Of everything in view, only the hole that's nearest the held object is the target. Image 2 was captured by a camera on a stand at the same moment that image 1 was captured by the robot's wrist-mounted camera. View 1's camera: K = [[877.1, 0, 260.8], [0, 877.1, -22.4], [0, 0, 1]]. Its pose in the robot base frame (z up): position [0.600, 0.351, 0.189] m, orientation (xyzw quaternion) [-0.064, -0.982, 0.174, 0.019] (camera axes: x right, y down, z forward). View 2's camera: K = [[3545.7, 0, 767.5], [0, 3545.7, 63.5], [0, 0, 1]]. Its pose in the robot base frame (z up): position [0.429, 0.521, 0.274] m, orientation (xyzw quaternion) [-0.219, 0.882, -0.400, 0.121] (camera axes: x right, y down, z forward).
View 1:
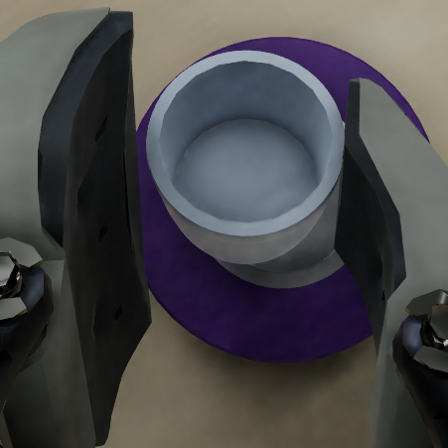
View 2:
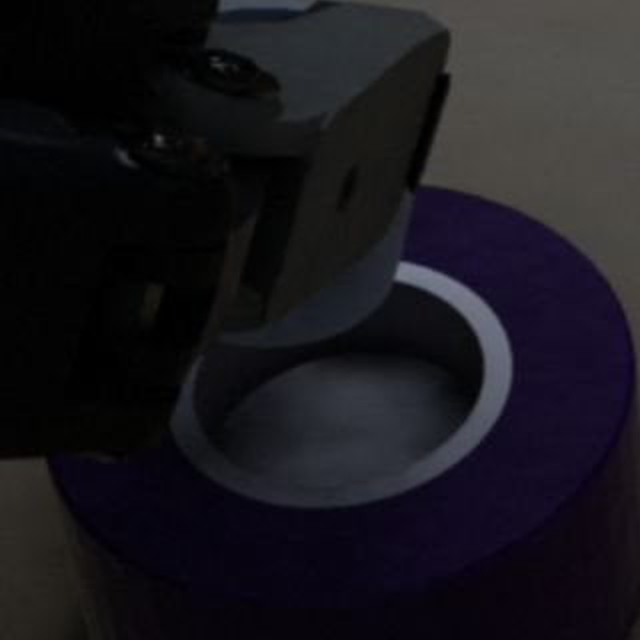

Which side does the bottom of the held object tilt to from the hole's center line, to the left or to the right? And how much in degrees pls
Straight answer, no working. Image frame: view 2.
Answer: 10° left
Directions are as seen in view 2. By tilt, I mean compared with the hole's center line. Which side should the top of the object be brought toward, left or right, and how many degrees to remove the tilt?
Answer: Left, 10°
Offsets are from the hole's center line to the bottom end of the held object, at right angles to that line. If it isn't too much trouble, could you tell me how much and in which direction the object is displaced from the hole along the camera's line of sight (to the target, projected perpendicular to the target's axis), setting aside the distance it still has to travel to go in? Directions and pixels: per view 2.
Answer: 3.8 mm away from the camera
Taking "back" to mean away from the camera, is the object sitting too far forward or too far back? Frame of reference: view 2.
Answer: too far back
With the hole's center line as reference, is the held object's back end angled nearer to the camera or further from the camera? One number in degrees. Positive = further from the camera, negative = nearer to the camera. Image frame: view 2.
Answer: 9
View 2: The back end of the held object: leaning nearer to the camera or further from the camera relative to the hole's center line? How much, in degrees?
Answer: 9° further
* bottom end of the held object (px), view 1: (246, 191)
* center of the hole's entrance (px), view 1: (281, 189)
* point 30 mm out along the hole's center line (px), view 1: (289, 165)
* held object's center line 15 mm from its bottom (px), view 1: (246, 157)
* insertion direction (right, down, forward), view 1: [-0.01, 0.34, 0.94]
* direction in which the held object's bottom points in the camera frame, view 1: [-0.01, 0.55, 0.83]
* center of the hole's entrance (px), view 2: (339, 378)
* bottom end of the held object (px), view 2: (263, 278)
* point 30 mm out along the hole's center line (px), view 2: (301, 149)
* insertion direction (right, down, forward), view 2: [0.04, 0.76, 0.65]
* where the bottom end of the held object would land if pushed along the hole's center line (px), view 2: (278, 361)
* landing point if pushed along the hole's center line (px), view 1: (246, 198)
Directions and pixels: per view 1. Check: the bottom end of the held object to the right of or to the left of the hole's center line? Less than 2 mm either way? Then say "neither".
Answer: left
